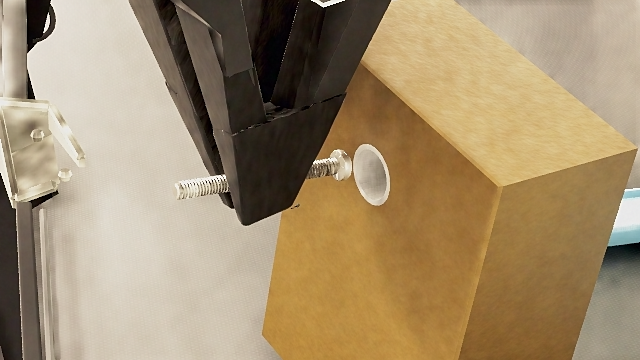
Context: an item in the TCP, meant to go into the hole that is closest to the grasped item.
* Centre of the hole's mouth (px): [371, 174]
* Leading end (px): [347, 164]
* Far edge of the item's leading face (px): [339, 166]
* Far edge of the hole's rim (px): [357, 178]
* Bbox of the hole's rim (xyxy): [356, 149, 386, 200]
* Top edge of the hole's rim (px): [364, 149]
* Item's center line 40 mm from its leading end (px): [185, 189]
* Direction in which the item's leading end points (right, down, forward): [0.86, -0.14, 0.49]
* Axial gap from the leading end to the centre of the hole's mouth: 3 mm
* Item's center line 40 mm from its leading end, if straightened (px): [191, 204]
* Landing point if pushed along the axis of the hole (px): [356, 161]
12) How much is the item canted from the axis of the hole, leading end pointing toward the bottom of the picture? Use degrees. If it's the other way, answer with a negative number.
5
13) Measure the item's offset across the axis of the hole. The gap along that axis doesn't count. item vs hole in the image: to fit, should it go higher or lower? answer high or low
low
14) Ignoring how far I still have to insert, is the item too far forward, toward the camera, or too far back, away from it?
It's too far back.
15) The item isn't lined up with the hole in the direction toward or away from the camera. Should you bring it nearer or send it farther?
Nearer
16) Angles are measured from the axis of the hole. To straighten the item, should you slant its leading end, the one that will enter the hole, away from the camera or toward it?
away
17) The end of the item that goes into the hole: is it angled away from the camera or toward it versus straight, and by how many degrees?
Toward the camera, 2°
